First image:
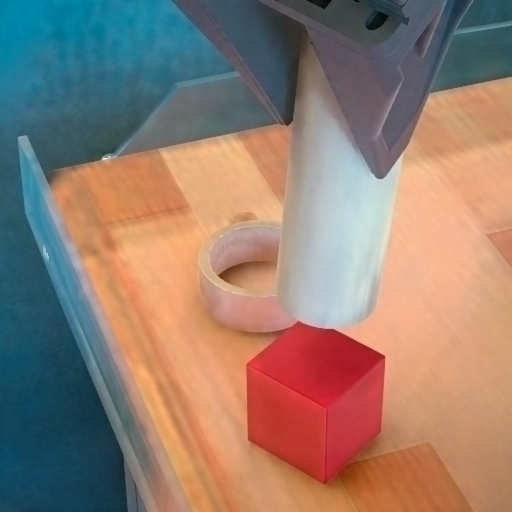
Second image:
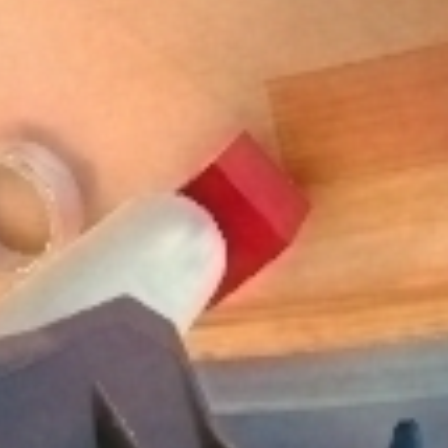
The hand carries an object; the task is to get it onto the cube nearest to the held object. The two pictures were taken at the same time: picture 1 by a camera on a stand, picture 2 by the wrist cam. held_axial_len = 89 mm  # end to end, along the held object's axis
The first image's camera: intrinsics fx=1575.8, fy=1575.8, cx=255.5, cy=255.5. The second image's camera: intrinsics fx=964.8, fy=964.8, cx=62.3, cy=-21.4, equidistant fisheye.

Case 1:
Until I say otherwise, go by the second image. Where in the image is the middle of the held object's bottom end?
[163, 252]
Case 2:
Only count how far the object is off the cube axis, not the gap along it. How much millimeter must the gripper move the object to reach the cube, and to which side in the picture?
5.3 mm to the right
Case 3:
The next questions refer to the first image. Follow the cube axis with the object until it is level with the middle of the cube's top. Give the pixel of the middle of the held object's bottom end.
[324, 345]
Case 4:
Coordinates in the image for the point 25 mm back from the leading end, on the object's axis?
[335, 225]
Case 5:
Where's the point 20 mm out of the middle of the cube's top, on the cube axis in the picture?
[317, 304]
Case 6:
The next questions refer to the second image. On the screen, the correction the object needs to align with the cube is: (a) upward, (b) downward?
(b) downward
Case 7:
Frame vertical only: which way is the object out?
Toward the top
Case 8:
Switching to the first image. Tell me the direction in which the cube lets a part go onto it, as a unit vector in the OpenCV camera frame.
[0.00, 0.78, 0.62]
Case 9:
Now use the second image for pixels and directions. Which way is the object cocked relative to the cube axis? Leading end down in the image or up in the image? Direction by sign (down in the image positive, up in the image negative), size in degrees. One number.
4
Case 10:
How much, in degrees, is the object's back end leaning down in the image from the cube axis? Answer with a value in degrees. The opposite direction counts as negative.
-4
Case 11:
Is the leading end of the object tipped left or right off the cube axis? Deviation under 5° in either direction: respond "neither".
neither
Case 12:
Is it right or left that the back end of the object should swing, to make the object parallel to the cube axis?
Left
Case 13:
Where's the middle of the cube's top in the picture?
[210, 239]
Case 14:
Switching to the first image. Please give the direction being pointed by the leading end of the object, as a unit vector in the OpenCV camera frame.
[-0.07, 0.75, 0.66]
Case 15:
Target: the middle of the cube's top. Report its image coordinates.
[316, 359]
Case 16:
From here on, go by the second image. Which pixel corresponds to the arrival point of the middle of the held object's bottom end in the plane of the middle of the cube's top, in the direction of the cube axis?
[189, 224]
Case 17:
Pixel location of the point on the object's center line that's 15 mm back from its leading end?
[144, 272]
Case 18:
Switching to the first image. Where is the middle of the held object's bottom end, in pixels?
[326, 294]
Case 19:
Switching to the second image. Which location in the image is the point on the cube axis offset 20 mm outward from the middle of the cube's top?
[184, 269]
